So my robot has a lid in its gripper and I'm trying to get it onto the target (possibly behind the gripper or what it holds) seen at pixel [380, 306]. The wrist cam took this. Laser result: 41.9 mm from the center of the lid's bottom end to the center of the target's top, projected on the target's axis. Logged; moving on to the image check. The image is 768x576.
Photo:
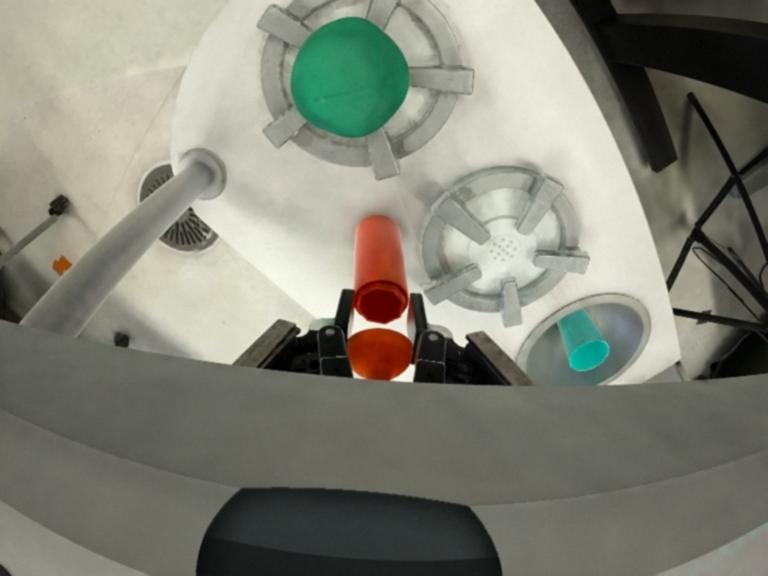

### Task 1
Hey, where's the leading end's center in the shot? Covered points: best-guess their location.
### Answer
x=379, y=350
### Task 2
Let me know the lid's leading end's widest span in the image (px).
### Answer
70 px
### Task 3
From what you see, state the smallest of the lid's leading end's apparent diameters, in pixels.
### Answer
43 px
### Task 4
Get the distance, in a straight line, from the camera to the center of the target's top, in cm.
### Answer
22.6 cm
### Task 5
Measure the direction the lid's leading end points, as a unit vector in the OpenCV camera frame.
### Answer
[0.03, -0.66, 0.75]
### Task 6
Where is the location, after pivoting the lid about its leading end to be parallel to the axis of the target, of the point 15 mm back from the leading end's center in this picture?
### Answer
x=377, y=373
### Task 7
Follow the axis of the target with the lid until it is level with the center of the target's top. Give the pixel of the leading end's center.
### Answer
x=382, y=298
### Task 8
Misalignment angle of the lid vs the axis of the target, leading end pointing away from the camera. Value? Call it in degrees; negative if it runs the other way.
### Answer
-4.3
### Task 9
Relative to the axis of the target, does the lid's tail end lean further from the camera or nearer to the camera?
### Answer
further
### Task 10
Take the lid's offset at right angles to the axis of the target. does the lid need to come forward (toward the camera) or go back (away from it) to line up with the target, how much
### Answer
back, 6.2 mm
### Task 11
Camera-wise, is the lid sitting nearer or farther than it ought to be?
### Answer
nearer
